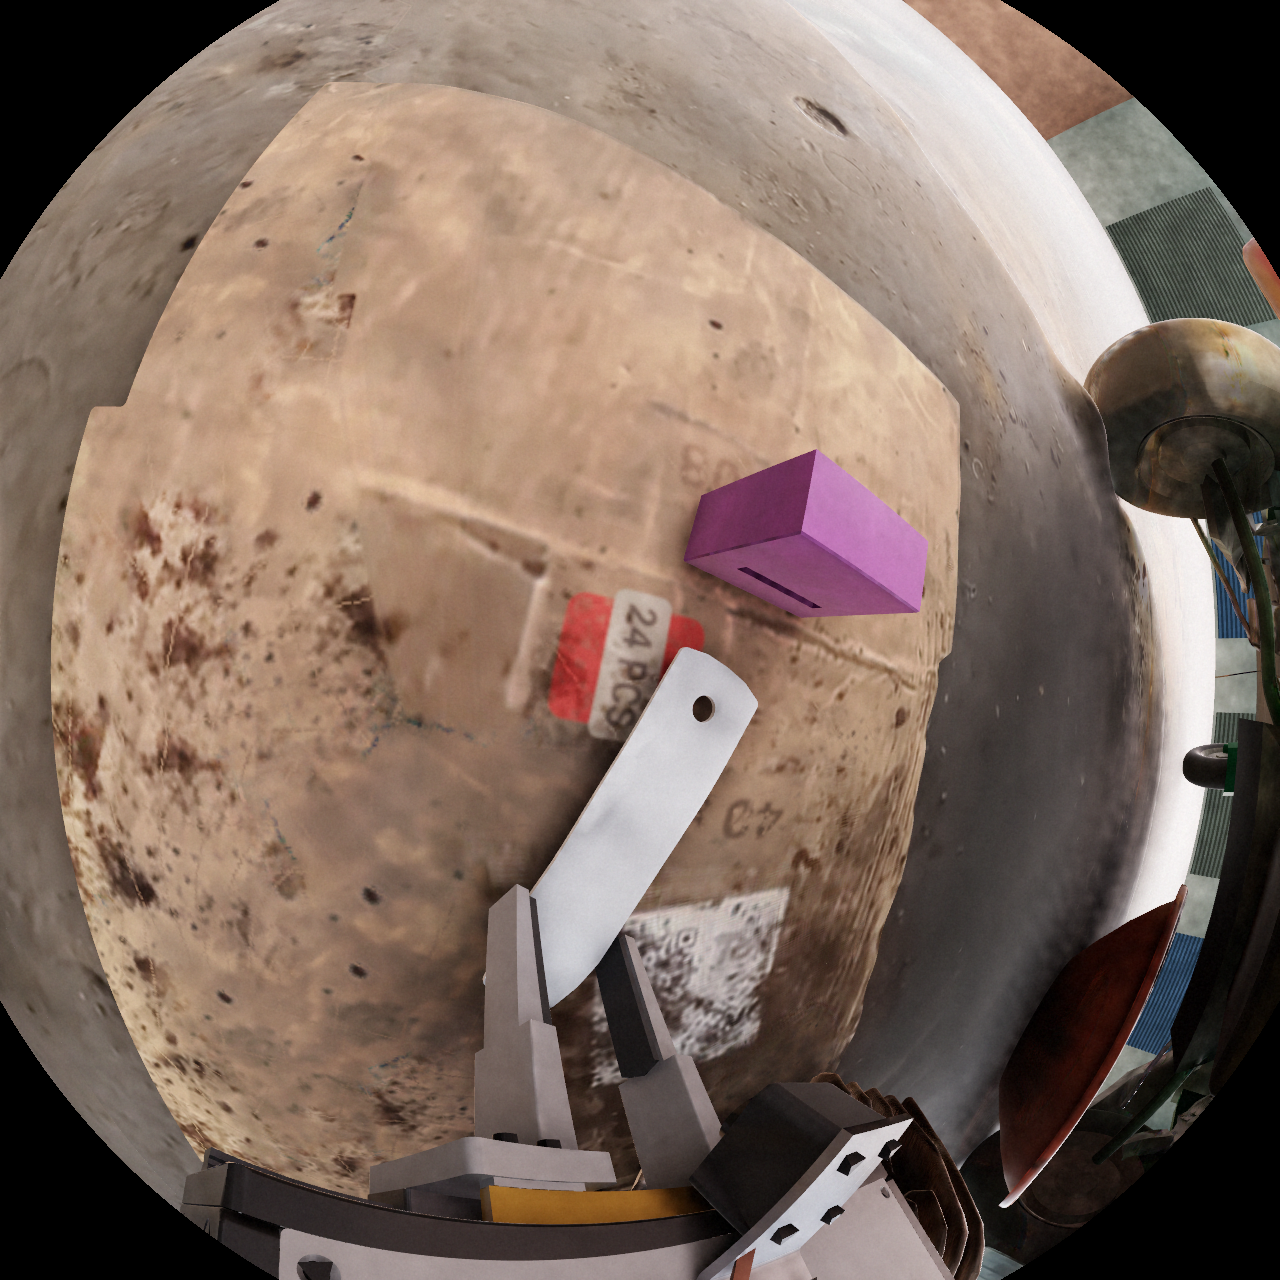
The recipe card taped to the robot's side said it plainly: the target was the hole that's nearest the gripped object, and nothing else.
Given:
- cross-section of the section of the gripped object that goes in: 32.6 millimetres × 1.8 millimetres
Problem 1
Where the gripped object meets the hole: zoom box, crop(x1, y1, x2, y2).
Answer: crop(460, 460, 1030, 1030)
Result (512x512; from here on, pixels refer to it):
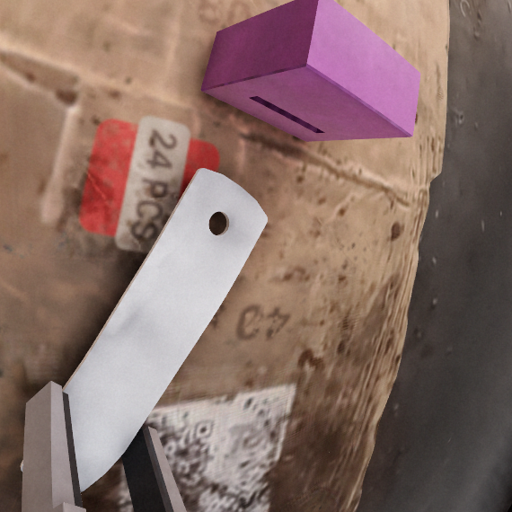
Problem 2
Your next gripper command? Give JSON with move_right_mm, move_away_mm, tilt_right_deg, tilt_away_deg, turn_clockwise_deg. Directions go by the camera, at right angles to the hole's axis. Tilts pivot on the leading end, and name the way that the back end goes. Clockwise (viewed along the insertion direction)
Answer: {"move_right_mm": 10.7, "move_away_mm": 4.2, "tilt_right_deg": 14, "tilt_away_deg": 11, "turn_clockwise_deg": 6}
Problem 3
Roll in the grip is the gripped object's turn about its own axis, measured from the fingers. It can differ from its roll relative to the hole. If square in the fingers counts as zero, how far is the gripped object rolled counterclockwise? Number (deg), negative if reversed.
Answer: 7
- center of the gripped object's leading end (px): [240, 187]
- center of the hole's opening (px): [289, 115]
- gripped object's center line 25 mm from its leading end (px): [203, 249]
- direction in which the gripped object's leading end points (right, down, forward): [0.52, -0.81, 0.26]
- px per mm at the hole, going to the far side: 0.8
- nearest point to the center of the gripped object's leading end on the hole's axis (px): [269, 196]
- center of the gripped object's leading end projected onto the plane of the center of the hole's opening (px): [261, 105]
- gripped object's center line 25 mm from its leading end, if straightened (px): [220, 257]
